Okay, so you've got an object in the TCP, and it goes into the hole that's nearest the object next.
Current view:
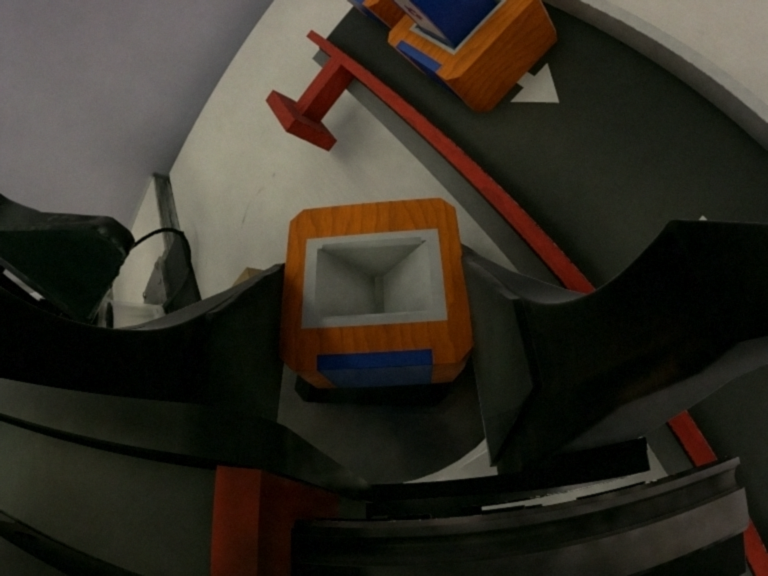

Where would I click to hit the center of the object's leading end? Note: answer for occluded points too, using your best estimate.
(381, 311)

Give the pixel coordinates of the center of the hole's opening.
(374, 334)

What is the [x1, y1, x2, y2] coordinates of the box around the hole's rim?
[292, 273, 449, 405]

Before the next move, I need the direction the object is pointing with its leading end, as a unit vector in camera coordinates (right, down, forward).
[0.09, 0.41, 0.91]

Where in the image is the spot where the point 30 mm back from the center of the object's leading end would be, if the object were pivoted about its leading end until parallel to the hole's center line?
(367, 264)

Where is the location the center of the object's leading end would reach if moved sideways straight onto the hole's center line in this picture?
(369, 321)

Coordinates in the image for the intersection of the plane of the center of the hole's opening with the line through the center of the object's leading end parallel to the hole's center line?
(385, 324)

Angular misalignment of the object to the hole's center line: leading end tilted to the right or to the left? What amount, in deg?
Left, 0.2 degrees

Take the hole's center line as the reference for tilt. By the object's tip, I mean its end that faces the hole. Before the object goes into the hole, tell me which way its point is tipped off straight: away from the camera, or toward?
Away

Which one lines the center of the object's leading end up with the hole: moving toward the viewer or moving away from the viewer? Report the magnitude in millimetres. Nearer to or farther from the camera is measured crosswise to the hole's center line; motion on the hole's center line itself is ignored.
Toward, 3.0 mm

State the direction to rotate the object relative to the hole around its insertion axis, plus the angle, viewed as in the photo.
clockwise, 5.0°
